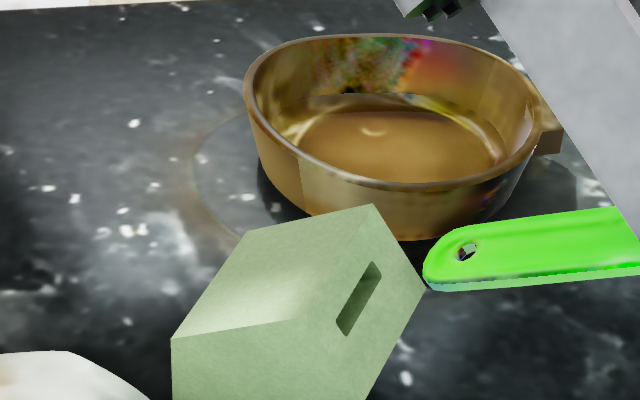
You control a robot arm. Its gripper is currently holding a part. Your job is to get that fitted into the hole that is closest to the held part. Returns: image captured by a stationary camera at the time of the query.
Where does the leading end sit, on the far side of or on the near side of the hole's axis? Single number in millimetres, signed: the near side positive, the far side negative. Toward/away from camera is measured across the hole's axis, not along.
-12.4
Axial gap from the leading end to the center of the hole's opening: 12.6 mm
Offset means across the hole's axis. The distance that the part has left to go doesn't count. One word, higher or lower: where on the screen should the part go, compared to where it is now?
lower
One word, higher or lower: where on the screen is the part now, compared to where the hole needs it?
higher
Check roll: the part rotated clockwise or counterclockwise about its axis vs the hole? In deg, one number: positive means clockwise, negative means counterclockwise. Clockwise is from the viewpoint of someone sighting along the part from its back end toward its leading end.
-5
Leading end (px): (427, 261)
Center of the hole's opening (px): (359, 298)
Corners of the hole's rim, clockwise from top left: (372, 259), (382, 275), (346, 338), (334, 321)
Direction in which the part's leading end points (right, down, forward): [-0.78, 0.12, 0.62]
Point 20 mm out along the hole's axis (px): (428, 286)
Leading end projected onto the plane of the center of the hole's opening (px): (385, 269)
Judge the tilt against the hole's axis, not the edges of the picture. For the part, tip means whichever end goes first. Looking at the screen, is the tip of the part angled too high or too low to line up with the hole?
Too high
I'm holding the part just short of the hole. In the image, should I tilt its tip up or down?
Down
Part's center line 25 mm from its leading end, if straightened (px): (517, 245)
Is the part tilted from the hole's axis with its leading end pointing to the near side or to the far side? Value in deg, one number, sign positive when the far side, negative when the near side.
0
